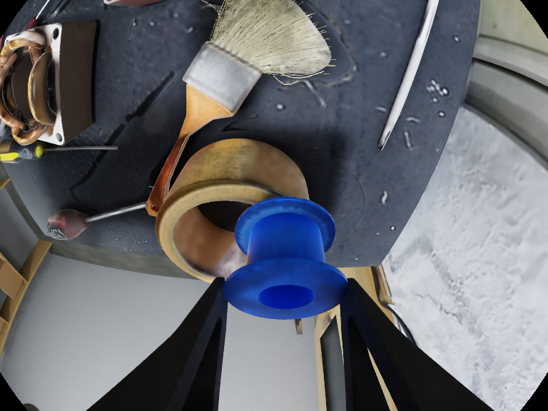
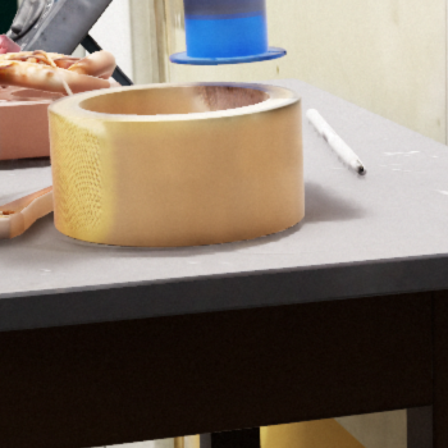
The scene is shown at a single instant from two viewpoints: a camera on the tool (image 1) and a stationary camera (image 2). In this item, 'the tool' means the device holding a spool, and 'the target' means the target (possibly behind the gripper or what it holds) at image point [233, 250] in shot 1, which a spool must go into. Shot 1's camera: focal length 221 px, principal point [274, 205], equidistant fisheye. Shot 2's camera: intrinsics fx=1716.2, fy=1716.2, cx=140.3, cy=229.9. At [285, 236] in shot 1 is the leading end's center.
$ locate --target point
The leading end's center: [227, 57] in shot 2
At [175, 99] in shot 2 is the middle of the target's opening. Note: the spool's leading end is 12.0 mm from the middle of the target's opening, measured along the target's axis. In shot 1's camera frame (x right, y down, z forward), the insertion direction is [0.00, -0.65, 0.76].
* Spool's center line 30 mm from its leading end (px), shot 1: [286, 289]
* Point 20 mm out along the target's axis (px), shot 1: [229, 277]
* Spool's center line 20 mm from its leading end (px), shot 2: [225, 10]
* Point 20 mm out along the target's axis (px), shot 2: [173, 50]
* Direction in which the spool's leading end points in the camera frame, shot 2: [0.06, 0.98, 0.21]
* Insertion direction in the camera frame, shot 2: [0.05, 0.97, 0.22]
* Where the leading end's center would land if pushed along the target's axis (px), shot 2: [228, 85]
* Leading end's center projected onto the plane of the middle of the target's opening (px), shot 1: [284, 219]
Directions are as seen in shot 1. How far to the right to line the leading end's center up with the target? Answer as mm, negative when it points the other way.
-28.3
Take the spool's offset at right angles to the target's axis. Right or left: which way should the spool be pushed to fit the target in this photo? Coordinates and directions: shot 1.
It should be pushed to the left.
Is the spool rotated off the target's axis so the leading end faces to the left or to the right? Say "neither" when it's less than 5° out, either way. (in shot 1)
neither
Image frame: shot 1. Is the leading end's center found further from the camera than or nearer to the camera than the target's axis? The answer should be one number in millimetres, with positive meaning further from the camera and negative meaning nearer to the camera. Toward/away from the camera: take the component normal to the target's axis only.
-30.3
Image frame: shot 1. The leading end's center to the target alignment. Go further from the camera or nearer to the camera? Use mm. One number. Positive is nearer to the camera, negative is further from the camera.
-30.3
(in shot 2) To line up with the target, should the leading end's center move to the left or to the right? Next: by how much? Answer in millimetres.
Left, 22.7 mm
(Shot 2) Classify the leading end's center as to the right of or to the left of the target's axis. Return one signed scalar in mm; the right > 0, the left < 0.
22.7
